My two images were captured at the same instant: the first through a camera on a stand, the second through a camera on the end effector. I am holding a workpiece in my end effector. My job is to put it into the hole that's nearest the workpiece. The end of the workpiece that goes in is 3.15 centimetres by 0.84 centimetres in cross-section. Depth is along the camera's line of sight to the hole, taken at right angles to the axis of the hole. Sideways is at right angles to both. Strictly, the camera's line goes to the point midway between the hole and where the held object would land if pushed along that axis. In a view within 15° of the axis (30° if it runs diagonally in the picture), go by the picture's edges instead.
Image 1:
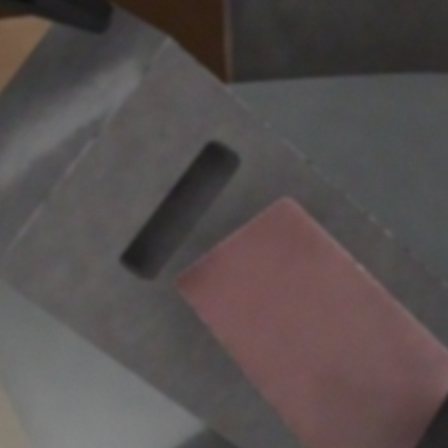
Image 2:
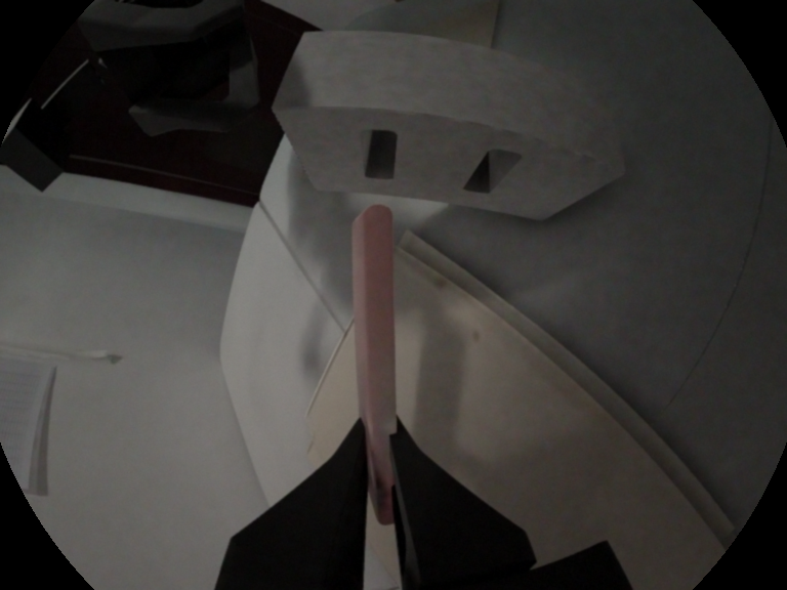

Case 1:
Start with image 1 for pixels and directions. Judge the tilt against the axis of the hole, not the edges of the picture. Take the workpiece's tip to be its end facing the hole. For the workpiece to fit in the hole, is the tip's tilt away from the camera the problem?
No
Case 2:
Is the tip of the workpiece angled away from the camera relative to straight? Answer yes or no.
no
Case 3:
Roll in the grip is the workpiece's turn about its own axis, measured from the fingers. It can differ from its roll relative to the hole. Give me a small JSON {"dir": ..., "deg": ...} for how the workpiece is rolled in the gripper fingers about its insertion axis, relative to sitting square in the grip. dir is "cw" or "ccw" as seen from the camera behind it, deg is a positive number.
{"dir": "cw", "deg": 12}
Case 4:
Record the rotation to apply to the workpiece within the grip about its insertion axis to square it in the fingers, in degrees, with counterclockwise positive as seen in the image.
+12°
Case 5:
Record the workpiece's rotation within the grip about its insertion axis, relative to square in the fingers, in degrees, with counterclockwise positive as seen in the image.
-12°
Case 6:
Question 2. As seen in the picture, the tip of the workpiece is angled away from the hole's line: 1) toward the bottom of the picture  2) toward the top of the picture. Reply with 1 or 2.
2
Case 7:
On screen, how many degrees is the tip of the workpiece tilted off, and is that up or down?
10°, up
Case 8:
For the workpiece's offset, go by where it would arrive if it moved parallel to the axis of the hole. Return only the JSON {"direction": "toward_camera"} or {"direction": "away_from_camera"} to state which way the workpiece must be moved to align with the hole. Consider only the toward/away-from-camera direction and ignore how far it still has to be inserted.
{"direction": "away_from_camera"}
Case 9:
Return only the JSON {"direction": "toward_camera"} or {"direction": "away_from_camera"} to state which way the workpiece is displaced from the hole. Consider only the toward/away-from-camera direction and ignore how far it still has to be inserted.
{"direction": "toward_camera"}
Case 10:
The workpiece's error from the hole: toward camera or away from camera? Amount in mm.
Toward camera, 0.7 mm.
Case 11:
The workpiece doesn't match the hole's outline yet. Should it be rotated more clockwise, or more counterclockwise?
It should be rotated more counterclockwise.
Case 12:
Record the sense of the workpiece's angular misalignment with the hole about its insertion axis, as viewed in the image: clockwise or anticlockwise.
clockwise
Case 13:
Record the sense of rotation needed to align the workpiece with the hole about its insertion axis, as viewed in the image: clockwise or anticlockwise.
anticlockwise
